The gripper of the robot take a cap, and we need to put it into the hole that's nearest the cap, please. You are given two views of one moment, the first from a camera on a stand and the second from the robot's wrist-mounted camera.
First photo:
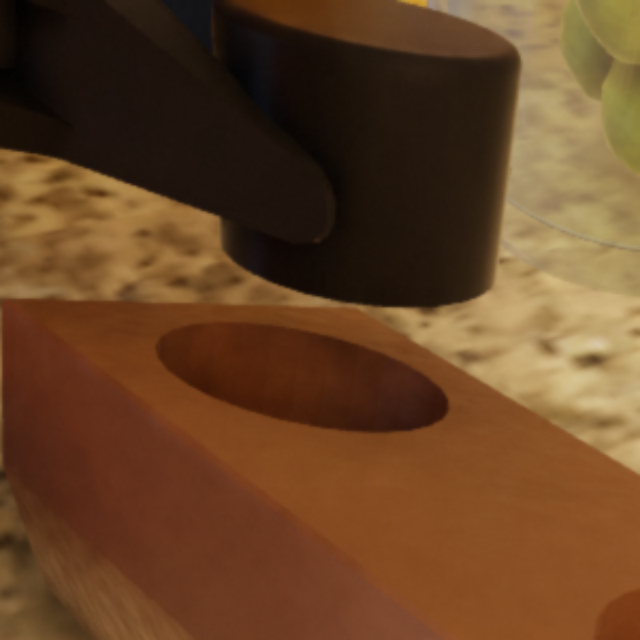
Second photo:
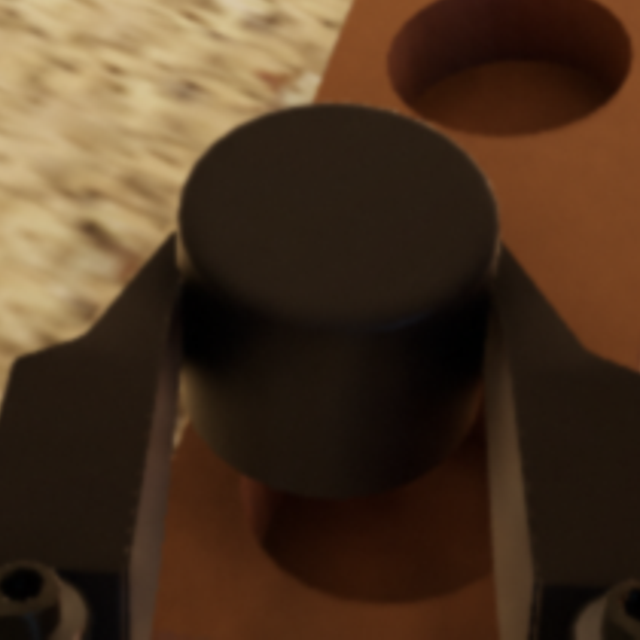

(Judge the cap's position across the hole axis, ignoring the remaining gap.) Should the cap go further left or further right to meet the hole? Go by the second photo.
right
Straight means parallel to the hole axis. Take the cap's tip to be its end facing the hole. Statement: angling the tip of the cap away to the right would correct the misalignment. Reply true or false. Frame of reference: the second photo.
true
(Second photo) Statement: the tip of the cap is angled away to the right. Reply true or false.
false
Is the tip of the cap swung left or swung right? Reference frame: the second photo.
It's swung left.
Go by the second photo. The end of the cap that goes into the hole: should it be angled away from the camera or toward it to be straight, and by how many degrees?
Toward the camera, 1.9°
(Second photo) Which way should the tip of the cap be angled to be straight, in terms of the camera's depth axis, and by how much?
Toward the camera, 1.9°
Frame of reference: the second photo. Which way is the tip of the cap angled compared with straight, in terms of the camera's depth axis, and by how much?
Away from the camera, 1.9°
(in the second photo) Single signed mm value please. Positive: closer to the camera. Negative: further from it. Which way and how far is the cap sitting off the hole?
-1.6
